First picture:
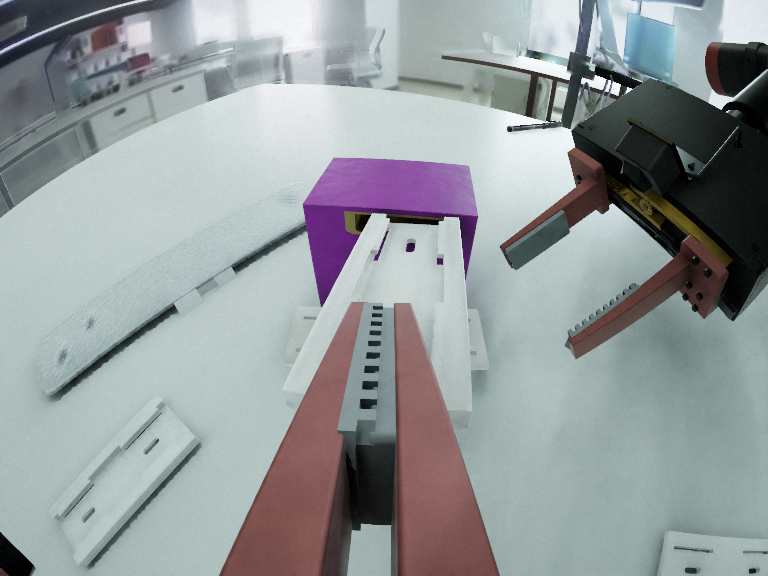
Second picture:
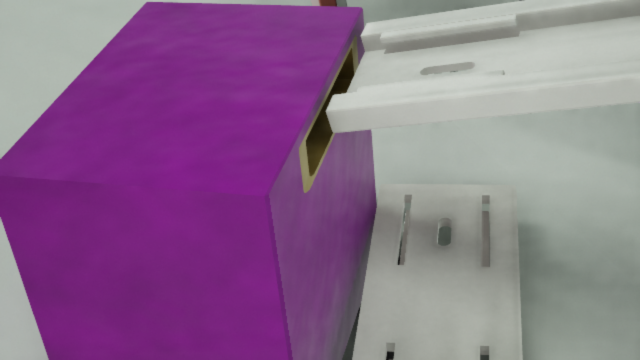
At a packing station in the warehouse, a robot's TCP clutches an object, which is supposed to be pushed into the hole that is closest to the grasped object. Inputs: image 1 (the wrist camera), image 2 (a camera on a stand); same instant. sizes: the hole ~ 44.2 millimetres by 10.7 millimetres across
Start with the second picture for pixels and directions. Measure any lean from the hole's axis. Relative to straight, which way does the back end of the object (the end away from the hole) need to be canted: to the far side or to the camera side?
Far side

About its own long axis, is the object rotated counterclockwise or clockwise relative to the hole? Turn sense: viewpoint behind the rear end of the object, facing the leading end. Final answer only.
Counterclockwise

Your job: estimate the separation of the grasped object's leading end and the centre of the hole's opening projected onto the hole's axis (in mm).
3.1 mm

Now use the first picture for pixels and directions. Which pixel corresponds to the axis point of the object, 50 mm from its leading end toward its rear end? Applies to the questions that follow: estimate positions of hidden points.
(403, 275)

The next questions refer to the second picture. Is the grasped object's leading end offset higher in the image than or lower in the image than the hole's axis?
Higher

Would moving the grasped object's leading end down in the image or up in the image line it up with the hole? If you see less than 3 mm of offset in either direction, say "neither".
Down

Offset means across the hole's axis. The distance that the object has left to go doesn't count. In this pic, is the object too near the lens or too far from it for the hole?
Too far

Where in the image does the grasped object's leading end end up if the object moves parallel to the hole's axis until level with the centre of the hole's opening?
(337, 74)

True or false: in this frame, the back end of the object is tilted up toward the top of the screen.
True

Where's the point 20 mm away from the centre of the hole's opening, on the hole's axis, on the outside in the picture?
(416, 115)

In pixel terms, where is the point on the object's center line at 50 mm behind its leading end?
(565, 48)

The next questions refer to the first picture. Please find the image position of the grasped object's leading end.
(415, 221)

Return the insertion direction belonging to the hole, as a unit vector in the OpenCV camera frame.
[0.14, -0.69, 0.71]

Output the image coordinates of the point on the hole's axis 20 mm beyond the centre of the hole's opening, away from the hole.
(395, 251)

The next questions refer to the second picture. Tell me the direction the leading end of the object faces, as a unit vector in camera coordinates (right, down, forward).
[-0.92, 0.08, 0.38]

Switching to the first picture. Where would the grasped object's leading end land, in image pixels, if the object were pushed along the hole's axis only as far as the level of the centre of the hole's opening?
(415, 217)

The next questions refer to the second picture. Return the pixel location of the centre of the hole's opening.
(332, 110)

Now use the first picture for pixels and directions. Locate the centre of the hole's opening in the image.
(399, 226)

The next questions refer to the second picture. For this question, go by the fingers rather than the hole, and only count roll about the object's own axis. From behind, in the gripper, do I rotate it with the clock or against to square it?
with

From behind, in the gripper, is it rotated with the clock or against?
against

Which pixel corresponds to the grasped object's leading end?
(350, 75)

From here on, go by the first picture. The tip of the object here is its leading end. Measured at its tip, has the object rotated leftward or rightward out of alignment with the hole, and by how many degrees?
Rightward, 2°

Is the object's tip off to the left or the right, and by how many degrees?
The right, 2°

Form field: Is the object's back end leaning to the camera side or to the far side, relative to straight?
The back end leans 11° to the camera side.

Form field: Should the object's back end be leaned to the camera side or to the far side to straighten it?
The back end should be leaned 11° to the far side.
